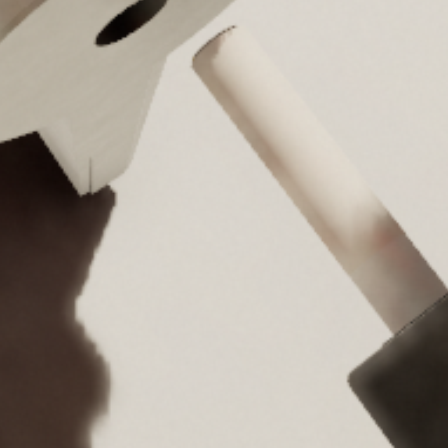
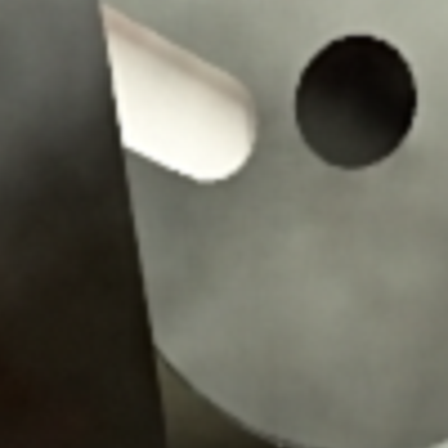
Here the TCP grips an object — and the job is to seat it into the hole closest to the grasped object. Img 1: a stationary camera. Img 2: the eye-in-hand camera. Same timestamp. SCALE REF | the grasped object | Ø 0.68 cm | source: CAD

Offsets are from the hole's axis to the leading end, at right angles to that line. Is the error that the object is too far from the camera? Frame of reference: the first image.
Yes

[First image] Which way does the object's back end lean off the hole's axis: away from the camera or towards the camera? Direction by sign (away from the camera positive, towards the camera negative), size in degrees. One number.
-2

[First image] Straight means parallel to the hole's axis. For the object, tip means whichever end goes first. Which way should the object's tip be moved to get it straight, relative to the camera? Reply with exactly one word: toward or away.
toward
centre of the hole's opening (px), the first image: [132, 19]
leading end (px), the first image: [216, 44]
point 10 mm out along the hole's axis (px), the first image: [190, 101]
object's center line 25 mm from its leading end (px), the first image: [369, 244]
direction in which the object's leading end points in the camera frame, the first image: [-0.59, -0.76, 0.27]
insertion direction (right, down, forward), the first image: [-0.57, -0.78, 0.24]
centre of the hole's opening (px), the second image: [354, 100]
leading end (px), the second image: [213, 127]
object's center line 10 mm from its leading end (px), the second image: [131, 85]
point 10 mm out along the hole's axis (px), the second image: [278, 51]
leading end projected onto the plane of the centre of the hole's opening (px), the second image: [257, 152]
